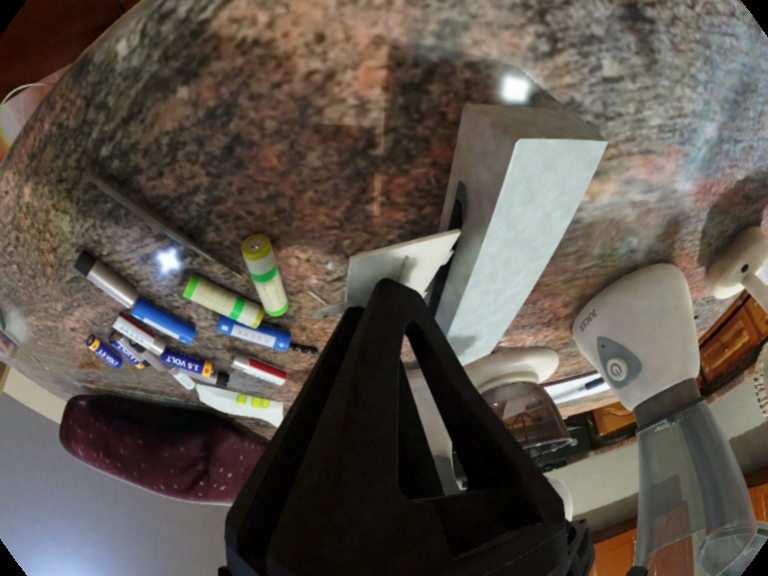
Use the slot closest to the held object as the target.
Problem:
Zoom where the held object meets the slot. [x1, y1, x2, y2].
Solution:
[270, 150, 500, 380]
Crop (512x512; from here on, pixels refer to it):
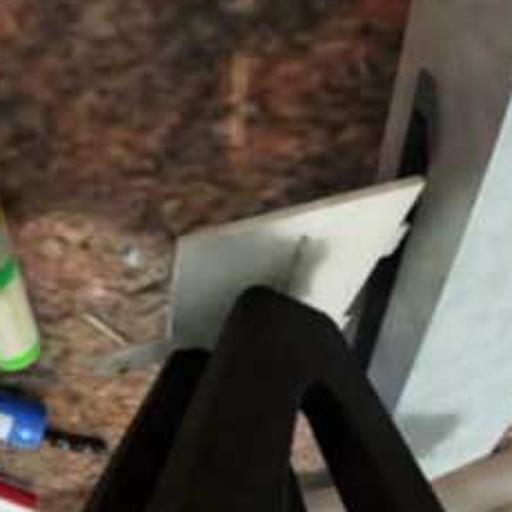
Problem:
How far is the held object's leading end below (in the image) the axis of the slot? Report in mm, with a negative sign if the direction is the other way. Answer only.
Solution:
0.7
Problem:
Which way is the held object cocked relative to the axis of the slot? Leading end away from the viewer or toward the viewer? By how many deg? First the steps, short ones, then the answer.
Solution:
Leading end at [369, 284]
30 mm back along its center line: [188, 341]
If it were straight, that would be at [186, 340]
The difference has a component of 0.8 px toward the viewer
At about 1.22 px/mm, that's 0.8 / 1.22 = 0.7 mm
Its rear end leans asin(0.7 / 30) = 1° that way, so its leading end points away from the viewer
=> away, 1°
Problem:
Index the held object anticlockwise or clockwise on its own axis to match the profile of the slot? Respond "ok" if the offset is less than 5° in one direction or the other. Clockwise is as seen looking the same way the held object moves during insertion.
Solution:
anticlockwise
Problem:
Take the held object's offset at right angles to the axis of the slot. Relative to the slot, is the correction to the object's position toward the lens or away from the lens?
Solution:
Toward the lens
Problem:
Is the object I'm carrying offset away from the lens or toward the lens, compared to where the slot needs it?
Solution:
It's offset away from the lens.
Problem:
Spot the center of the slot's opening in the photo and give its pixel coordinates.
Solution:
[383, 275]
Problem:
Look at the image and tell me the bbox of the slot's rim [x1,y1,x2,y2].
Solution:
[348, 108, 427, 382]
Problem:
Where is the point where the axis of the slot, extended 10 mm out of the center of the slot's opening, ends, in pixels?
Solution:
[325, 293]
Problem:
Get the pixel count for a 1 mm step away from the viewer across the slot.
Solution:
2.9
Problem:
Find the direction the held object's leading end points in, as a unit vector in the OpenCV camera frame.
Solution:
[0.91, -0.28, 0.30]
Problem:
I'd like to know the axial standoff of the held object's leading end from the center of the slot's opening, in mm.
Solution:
1.5 mm
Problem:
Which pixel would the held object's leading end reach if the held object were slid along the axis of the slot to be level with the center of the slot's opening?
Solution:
[377, 282]
